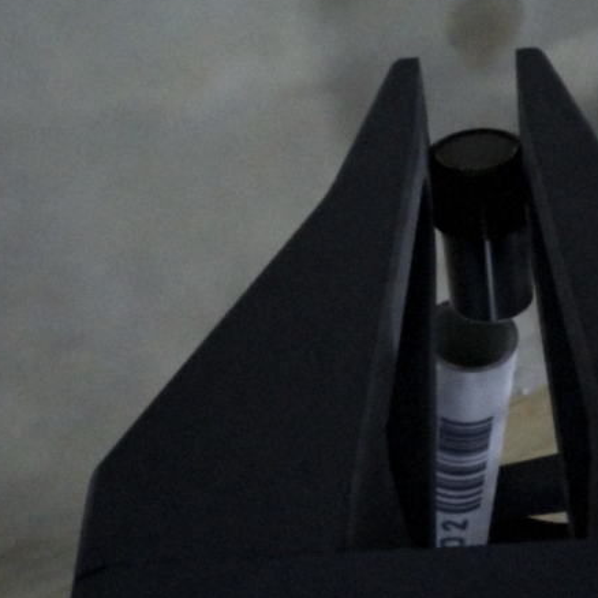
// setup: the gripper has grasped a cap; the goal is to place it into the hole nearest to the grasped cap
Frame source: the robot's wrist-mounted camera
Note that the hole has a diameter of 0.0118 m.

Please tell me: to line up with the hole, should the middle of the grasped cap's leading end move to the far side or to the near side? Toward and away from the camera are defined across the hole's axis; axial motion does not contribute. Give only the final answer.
near side
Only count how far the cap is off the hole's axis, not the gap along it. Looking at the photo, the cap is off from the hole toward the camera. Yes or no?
No
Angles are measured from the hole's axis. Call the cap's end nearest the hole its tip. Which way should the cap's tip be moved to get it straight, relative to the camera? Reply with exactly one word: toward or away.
away
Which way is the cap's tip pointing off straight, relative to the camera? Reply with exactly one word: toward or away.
toward
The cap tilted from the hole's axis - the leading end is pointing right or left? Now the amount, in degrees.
11 degrees right
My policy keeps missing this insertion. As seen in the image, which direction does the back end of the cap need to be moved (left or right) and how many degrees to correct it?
Right, 11 degrees
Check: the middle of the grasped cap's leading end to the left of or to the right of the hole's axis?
right
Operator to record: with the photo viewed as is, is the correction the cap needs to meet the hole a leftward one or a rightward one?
Leftward
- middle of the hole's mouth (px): [469, 333]
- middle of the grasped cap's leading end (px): [491, 299]
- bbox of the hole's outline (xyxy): [426, 302, 511, 366]
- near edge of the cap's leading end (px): [487, 325]
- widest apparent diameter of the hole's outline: 86 px
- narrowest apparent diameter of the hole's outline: 64 px
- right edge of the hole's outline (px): [512, 338]
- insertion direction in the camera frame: [-0.04, 0.73, 0.68]
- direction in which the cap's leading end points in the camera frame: [0.12, 0.85, 0.52]
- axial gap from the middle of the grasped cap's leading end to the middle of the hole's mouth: 5.0 mm
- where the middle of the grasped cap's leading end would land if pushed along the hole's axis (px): [488, 323]
